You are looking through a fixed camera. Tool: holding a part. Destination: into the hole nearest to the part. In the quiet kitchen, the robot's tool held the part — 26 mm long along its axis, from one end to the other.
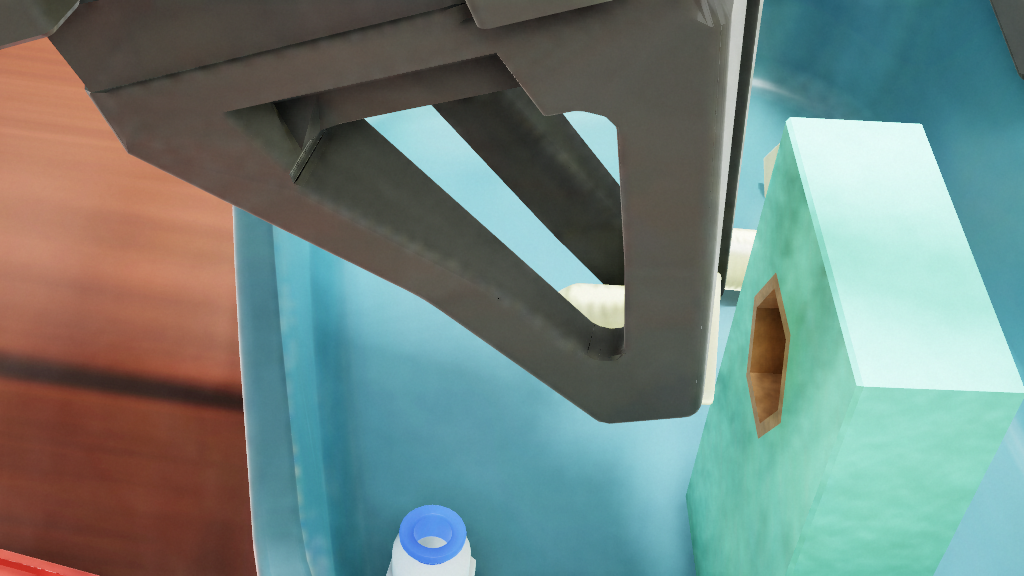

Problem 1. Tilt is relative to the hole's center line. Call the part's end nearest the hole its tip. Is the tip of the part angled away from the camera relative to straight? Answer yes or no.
no
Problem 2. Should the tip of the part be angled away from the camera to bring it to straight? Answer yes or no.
yes
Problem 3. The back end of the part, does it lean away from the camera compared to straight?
Yes
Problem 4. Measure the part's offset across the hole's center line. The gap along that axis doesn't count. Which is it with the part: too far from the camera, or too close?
Too close to the camera, 10.7 mm.
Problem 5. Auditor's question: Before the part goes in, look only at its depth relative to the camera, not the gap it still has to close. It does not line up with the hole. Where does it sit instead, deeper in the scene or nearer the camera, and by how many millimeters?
Nearer the camera, 10.7 mm
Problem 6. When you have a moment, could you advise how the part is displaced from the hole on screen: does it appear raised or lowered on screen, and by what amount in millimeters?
Raised, 2.1 mm
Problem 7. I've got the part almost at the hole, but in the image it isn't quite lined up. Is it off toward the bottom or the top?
top
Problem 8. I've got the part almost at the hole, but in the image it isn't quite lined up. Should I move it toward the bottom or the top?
bottom
